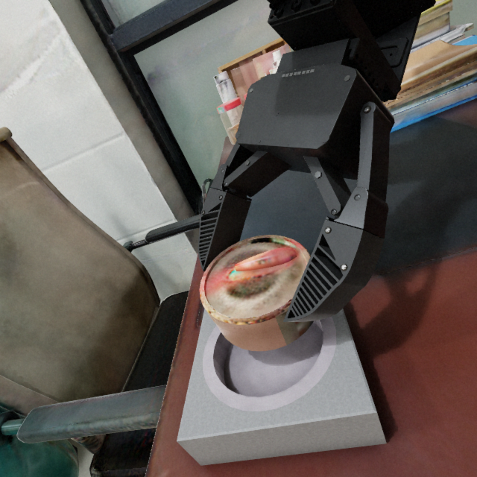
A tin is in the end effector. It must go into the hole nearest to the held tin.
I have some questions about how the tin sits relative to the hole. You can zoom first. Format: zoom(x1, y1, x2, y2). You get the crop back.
zoom(100, 190, 370, 460)
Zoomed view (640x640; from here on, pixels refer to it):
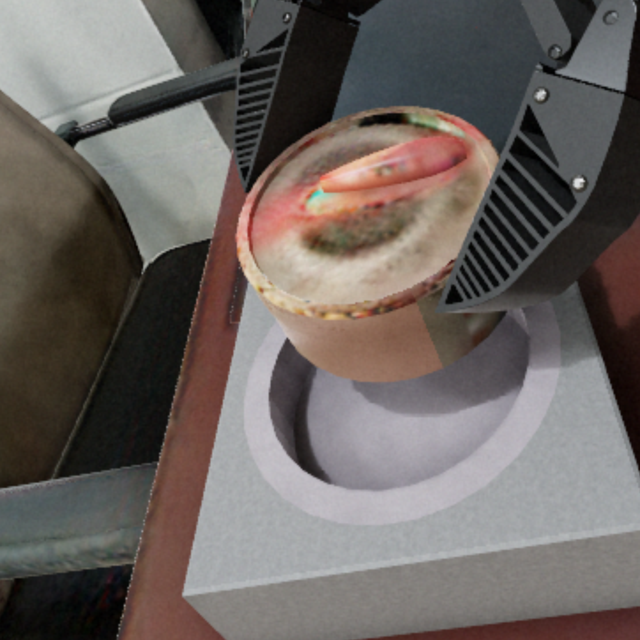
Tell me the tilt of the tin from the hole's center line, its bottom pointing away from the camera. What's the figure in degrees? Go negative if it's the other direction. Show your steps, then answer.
Bottom at [394, 267]
30 mm back along its center line: [367, 202]
If it were straight, that would be at [359, 196]
The difference has a component of 8.6 px toward the camera
At about 2.04 px/mm, that's 8.6 / 2.04 = 4.2 mm
Its back end leans asin(4.2 / 30) = 8° that way, so its bottom points away from the camera
Answer: +8
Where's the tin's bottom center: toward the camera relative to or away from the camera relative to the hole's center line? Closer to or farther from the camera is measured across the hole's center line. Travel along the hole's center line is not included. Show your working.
Bottom at [394, 267], hole at [392, 356]
Gap along the axis ≈ 9.4 mm
Pushed straight in, it lands at [404, 288]
Its miss has a component of 54.0 px away from the camera
Scale that way ≈ 2.46 px/mm
Offset = 54.0 / 2.46 = 22.0 mm
Answer: away
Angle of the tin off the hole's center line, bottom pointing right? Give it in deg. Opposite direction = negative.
-2
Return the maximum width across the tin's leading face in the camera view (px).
251
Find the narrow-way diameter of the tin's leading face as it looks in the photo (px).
196
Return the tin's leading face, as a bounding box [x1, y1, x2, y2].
[278, 177, 522, 384]
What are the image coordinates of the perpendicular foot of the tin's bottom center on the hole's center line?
[381, 334]
